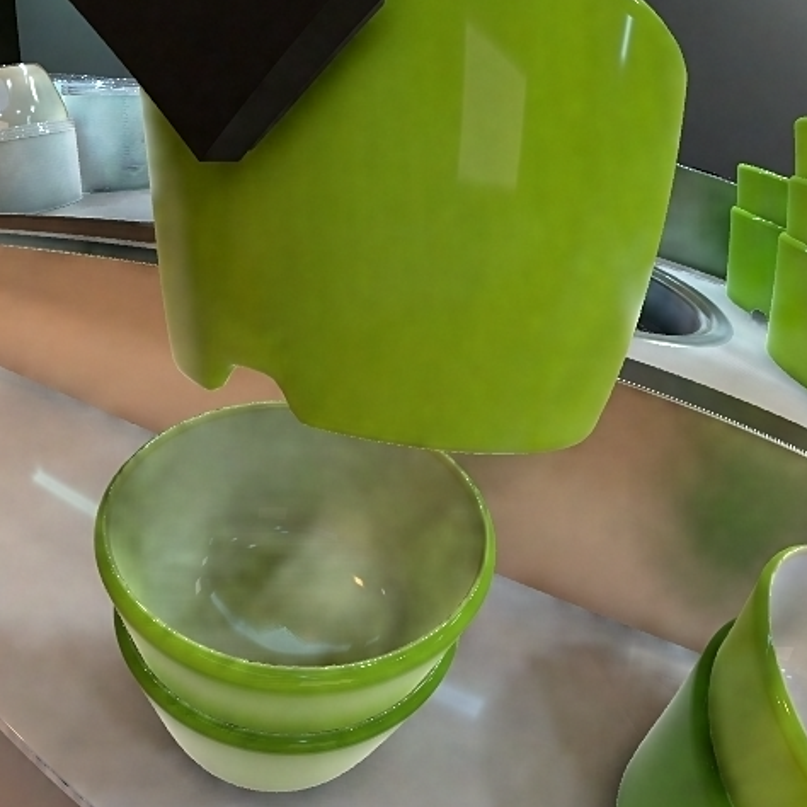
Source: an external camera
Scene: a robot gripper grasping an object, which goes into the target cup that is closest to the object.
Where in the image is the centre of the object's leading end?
x=386, y=372

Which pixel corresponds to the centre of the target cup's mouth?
x=298, y=500

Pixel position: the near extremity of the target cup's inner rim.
x=260, y=663

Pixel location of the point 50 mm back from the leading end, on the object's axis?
x=408, y=136

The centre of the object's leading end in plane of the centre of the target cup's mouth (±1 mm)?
no

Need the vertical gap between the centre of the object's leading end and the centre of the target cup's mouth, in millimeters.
43.7 mm

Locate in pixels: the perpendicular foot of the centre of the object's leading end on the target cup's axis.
x=308, y=352

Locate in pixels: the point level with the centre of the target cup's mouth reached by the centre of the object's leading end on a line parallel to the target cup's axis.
x=361, y=523

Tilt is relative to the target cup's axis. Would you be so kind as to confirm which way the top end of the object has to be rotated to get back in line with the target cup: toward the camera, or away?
Toward

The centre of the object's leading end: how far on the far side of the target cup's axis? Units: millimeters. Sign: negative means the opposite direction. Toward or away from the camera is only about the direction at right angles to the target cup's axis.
-5.9
